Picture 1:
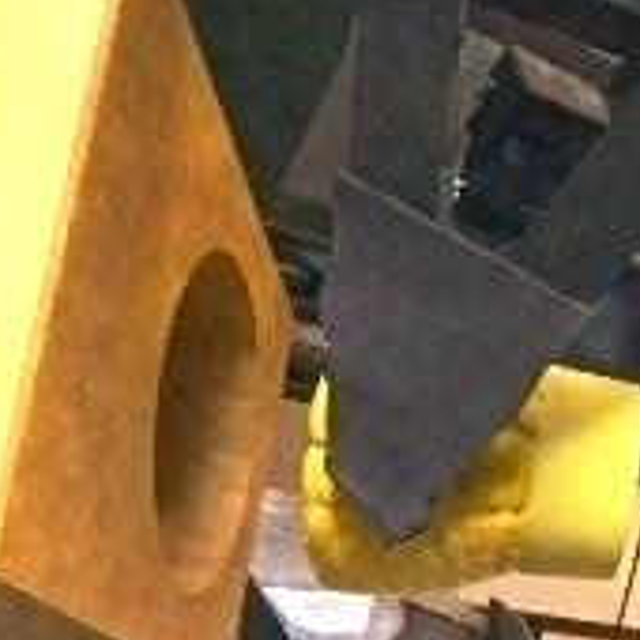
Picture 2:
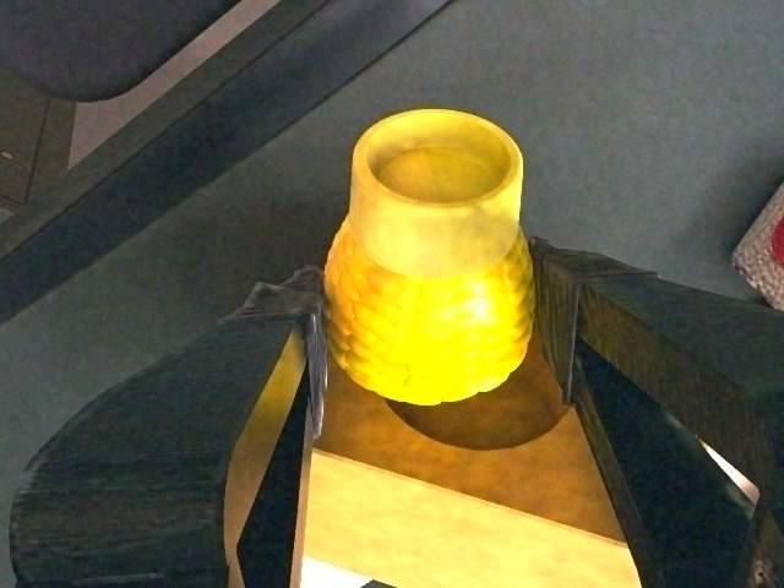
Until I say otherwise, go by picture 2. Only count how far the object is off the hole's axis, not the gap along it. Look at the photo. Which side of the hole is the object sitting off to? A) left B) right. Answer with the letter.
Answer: A
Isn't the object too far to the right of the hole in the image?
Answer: No
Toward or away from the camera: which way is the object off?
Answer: Toward the camera
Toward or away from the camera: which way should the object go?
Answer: Away from the camera
